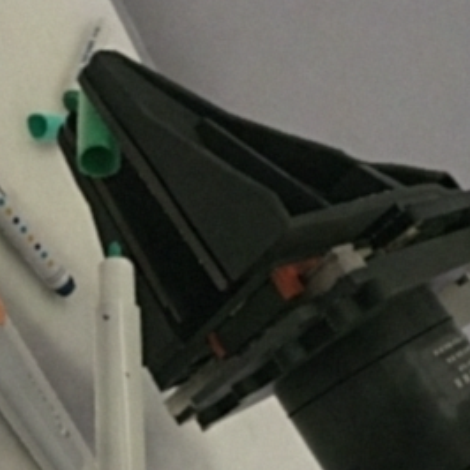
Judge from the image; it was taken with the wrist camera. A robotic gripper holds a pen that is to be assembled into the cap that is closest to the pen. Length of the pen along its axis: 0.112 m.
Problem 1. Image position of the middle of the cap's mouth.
(98, 160)
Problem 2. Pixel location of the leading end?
(114, 242)
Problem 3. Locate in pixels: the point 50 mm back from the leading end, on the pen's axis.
(120, 429)
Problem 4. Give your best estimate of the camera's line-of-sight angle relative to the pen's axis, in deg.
62°
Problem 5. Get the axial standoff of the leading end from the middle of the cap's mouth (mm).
29 mm
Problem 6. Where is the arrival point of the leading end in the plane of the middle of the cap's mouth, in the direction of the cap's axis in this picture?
(113, 166)
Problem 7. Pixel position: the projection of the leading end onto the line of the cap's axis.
(98, 237)
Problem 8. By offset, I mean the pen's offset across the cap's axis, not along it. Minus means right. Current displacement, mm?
-4 mm
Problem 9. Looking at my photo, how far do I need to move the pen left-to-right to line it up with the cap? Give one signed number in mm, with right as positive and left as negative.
-4 mm
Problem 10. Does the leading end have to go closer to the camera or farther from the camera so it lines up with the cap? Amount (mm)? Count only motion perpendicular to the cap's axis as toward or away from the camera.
Closer, 2 mm
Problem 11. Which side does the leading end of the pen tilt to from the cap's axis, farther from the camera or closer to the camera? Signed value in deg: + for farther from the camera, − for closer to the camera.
-16
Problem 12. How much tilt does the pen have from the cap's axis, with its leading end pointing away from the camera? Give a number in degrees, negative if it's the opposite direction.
-16
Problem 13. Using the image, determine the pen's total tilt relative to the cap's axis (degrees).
16°
